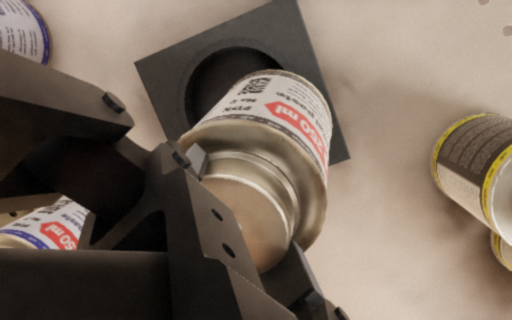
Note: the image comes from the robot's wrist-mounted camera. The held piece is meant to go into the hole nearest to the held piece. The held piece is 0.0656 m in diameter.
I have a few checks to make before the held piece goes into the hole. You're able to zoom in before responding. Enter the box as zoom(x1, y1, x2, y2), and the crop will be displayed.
zoom(170, 0, 450, 280)
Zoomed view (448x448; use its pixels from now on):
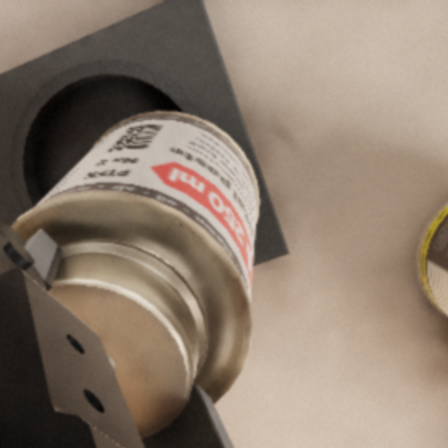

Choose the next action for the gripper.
Tilt the held piece's back end 5.9° to the right and 13.7° toward the top of the picture, pivoting on its leading end. Shift the held piece 24 mm to the left and 10 mm toward the top of the picture. Then push it straight in.
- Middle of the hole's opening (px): (110, 168)
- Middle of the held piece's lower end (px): (166, 201)
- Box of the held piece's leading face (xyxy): [79, 110, 259, 281]
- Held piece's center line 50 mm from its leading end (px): (137, 265)
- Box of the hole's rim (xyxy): [23, 74, 200, 255]
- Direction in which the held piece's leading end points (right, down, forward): [0.21, -0.45, 0.87]

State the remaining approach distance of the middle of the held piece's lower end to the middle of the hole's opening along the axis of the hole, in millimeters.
Hard to tell from nearly end-on: probably 12 to 36 mm. A look from the side would help.
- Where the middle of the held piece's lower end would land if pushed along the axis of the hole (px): (169, 194)
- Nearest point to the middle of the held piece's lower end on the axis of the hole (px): (101, 172)
